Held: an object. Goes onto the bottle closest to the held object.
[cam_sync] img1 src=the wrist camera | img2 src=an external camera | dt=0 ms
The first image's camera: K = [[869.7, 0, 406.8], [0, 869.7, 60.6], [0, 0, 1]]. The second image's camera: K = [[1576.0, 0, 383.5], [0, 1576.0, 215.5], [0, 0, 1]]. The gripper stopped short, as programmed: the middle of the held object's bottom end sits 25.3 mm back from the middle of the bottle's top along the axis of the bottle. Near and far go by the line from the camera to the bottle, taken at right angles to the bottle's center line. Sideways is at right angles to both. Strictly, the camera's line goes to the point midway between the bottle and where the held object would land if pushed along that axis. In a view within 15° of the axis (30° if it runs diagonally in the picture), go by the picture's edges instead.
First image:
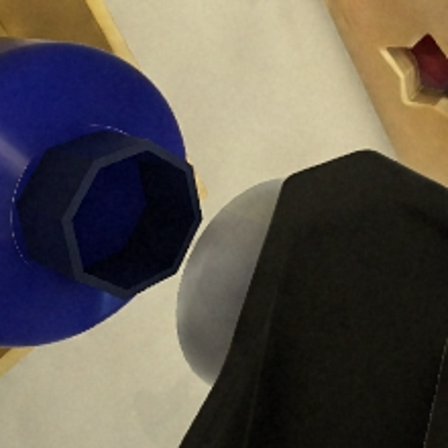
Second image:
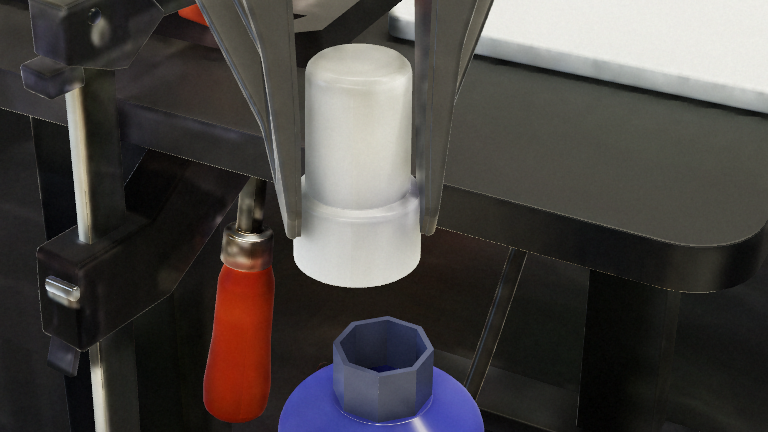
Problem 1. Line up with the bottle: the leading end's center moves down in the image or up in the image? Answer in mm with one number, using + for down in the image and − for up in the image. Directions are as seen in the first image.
-2.6
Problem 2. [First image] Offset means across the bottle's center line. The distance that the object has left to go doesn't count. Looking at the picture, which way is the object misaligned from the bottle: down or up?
Down
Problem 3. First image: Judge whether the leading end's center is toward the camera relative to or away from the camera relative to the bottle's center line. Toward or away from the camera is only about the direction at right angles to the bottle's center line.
away
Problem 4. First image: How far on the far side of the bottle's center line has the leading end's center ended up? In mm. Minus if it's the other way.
5.8
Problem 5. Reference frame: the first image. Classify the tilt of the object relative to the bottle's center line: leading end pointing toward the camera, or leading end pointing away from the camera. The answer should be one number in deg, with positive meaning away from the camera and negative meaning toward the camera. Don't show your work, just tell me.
1
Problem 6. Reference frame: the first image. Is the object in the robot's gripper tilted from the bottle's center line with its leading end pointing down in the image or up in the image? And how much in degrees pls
up, 4°
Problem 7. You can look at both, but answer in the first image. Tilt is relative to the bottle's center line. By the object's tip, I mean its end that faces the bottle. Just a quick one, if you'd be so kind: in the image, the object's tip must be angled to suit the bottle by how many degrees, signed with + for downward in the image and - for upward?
+4°
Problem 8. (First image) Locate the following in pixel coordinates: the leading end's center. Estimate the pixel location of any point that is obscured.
(269, 283)
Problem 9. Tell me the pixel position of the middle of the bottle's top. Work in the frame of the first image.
(137, 219)
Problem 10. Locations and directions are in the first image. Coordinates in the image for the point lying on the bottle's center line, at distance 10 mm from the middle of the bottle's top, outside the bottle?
(176, 232)
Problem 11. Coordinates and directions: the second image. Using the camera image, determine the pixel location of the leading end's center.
(357, 255)
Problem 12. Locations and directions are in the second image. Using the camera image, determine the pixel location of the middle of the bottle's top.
(383, 345)
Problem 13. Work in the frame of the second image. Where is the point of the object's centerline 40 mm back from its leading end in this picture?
(357, 94)
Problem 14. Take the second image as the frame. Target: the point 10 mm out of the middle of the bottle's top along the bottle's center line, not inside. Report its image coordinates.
(383, 310)
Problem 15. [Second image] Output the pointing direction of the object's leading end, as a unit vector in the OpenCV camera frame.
[-0.01, 0.88, 0.48]
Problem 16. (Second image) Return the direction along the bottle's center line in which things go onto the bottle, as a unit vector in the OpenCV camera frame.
[-0.02, 0.84, 0.53]
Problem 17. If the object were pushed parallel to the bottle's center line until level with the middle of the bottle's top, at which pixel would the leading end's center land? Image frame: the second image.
(356, 344)
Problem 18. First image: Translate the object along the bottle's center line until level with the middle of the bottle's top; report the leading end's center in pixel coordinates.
(161, 246)
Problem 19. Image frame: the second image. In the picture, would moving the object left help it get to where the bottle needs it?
No
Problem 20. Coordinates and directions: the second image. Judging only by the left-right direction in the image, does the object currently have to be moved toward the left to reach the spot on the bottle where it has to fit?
No
